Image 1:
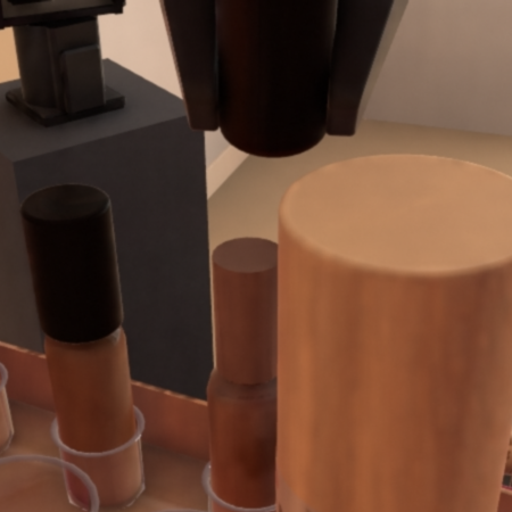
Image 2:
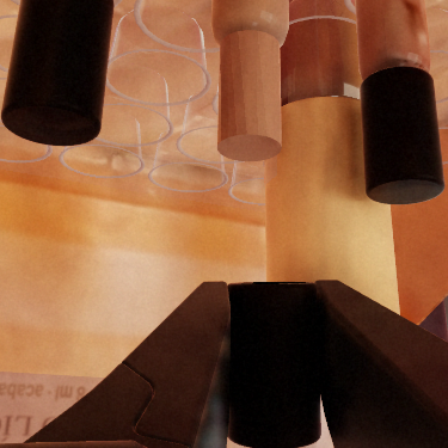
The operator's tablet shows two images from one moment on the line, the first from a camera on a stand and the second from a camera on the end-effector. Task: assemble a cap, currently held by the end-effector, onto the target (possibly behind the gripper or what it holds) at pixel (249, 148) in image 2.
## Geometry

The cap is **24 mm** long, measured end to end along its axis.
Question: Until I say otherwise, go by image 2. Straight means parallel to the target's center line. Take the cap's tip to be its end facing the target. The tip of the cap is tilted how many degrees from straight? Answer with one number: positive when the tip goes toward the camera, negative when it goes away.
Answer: +15°
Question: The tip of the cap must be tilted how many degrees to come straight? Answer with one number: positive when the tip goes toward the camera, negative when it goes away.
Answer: -15°
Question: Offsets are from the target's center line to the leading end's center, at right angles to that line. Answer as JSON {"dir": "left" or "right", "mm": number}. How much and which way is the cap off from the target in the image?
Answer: {"dir": "right", "mm": 4}
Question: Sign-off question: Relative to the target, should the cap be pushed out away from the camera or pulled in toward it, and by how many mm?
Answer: In toward the camera, 4 mm
